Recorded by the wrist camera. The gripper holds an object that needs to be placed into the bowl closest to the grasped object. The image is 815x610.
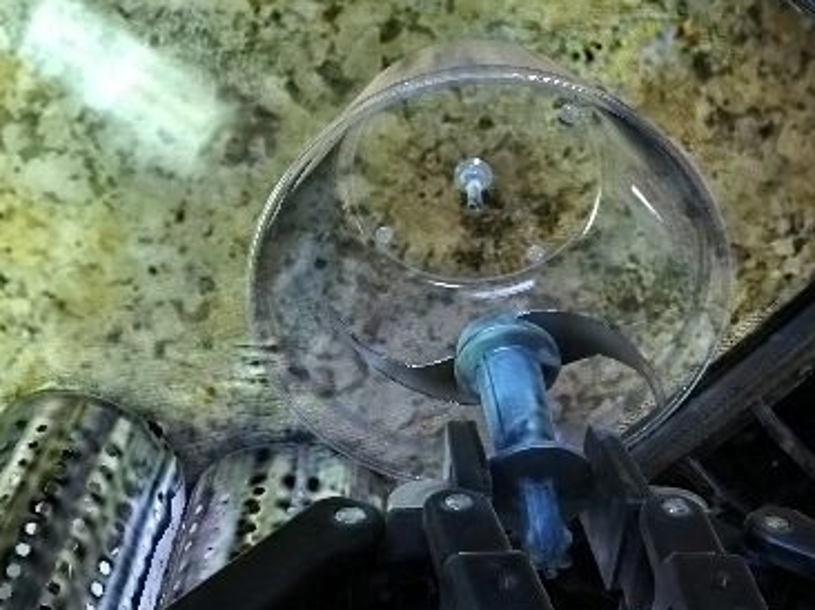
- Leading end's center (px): (504, 347)
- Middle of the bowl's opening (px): (492, 316)
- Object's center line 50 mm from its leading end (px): (525, 475)
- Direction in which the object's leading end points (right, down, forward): [0.01, -0.60, 0.80]
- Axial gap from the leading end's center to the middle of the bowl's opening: 2.2 mm
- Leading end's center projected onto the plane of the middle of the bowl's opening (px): (503, 342)
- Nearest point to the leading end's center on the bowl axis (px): (493, 320)

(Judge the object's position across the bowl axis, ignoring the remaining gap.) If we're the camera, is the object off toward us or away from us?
away from us

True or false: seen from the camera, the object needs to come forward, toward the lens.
True

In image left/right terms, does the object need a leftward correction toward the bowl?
Yes

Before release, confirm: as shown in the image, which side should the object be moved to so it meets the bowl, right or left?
Left
